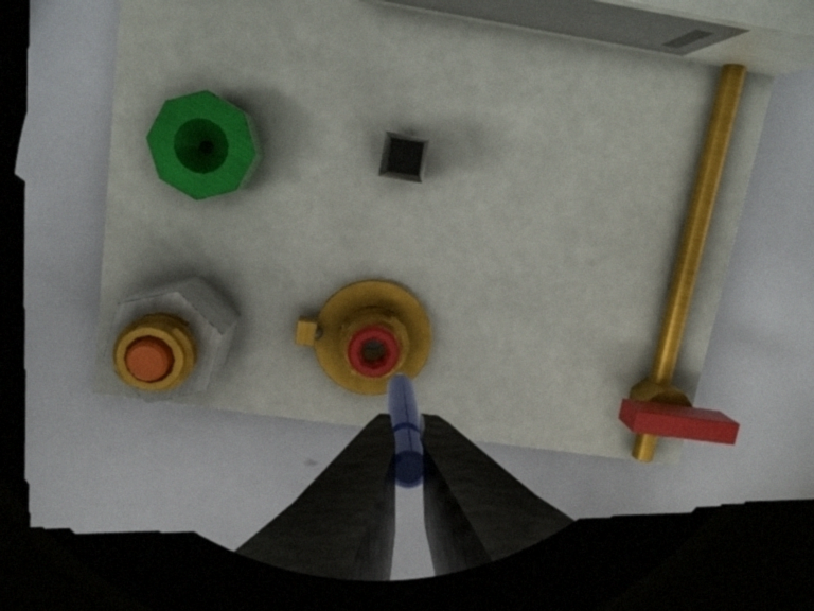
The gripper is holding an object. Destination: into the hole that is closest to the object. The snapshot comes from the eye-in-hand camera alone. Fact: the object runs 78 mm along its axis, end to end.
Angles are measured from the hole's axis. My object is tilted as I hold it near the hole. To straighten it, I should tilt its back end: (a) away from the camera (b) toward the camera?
a

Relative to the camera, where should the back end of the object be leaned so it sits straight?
Away from the camera

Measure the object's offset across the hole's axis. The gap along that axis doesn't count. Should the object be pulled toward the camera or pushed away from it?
pulled

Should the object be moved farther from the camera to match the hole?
No

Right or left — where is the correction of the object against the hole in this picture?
Left

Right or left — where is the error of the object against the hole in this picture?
Right
